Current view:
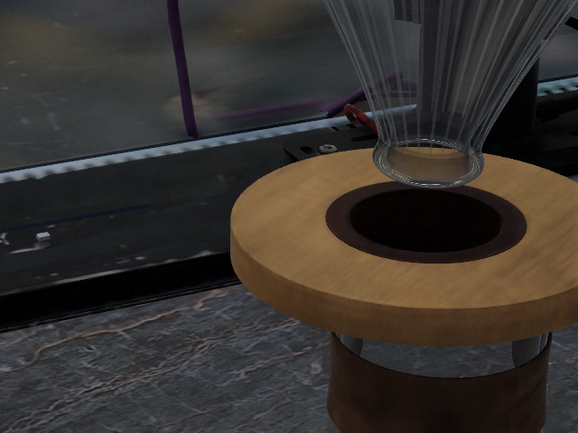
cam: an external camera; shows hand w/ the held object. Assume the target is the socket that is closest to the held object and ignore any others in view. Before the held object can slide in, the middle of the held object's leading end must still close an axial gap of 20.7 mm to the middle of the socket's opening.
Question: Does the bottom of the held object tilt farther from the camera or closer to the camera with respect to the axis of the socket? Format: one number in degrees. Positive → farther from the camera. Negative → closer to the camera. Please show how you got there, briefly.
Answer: If it were straight, the held object would be seen about 68° from end-on
It's seen about 63° from end-on
Its upper end leans 68 - 63 = 5° closer to the camera, so its bottom points farther from the camera
Answer: 5
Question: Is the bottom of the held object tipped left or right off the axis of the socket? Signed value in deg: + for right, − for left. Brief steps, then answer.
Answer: Bottom at x=427, y=163
30 mm back along its center line: x=437, y=72
If it were straight, that would be at x=432, y=69
The difference has a component of 4.6 px right
At about 3.42 px/mm, that's 4.6 / 3.42 = 1.3 mm
Its upper end leans asin(1.3 / 30) = 2° that way, so its bottom points left
Answer: -2
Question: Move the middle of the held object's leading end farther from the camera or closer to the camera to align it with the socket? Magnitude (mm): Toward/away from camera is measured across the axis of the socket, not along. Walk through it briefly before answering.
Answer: Bottom at x=427, y=163, socket at x=426, y=219
Gap along the axis ≈ 20.7 mm
Pushed straight in, it lands at x=424, y=226
Its miss has a component of 6.9 px closer to the camera
Scale that way ≈ 1.34 px/mm
Offset = 6.9 / 1.34 = 5.1 mm
Answer: farther, 5.1 mm
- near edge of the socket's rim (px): x=424, y=251
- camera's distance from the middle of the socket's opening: 57.7 cm
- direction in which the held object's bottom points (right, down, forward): [-0.05, 0.87, 0.49]
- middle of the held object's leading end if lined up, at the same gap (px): x=429, y=157
